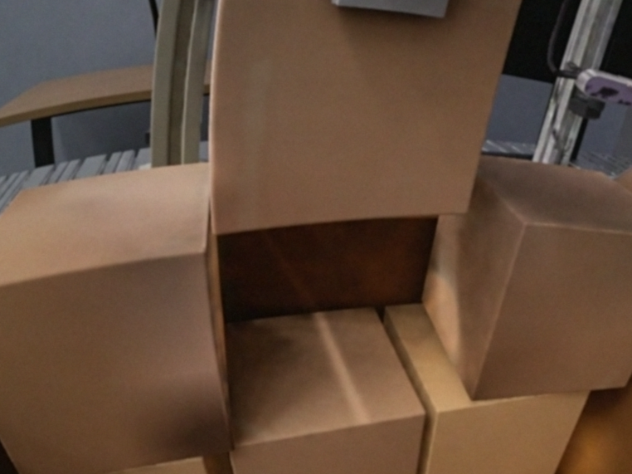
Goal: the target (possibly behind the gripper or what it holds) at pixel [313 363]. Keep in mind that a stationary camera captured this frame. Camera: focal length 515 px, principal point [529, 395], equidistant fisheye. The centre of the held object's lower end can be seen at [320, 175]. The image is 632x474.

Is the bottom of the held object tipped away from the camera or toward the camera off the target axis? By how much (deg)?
1° away
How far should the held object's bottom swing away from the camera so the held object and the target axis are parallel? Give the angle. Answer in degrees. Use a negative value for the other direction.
-1
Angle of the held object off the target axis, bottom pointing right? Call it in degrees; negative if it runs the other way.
1
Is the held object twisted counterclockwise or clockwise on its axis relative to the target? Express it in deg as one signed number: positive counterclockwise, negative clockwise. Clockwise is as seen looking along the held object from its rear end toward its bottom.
3
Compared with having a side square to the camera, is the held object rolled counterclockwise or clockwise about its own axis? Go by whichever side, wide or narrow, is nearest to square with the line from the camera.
counterclockwise
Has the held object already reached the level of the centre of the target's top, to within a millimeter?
no
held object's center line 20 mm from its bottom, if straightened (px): [329, 95]
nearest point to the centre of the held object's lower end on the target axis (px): [320, 175]
